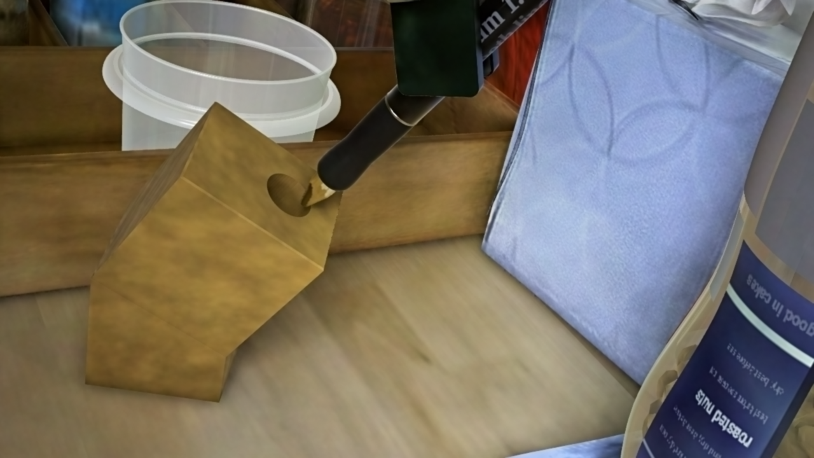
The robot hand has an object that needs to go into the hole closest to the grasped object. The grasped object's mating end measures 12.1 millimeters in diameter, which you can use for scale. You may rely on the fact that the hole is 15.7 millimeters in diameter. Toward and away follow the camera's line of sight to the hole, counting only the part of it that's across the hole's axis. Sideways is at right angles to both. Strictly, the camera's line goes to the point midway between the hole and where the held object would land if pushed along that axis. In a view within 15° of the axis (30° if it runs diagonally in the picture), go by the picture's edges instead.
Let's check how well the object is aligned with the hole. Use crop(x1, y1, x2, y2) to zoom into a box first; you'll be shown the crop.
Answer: crop(250, 100, 410, 260)
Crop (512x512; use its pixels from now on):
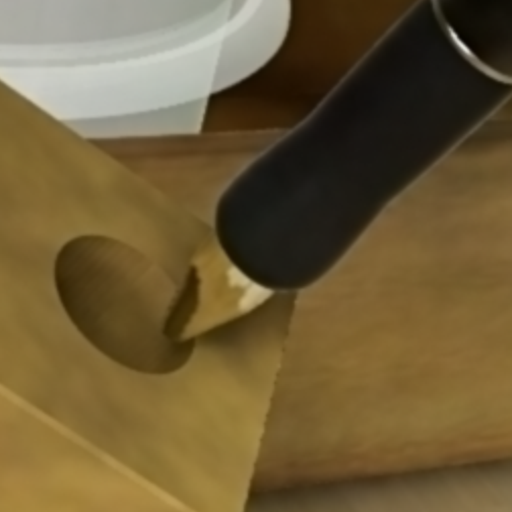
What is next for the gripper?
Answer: Move the object 4.8 mm toward the top of the picture. Then slide it straight in.
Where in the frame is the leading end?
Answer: (171, 331)
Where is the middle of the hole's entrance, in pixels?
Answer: (125, 304)
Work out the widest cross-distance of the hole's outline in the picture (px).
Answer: 169
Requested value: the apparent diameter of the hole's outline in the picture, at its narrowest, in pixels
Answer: 102
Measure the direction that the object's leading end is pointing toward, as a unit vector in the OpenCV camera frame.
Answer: [-0.64, 0.54, 0.55]
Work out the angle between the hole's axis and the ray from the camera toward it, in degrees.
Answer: 52.7
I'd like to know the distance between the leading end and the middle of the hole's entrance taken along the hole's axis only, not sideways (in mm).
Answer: 0.9
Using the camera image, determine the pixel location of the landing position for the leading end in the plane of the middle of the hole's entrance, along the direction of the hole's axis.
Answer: (165, 336)
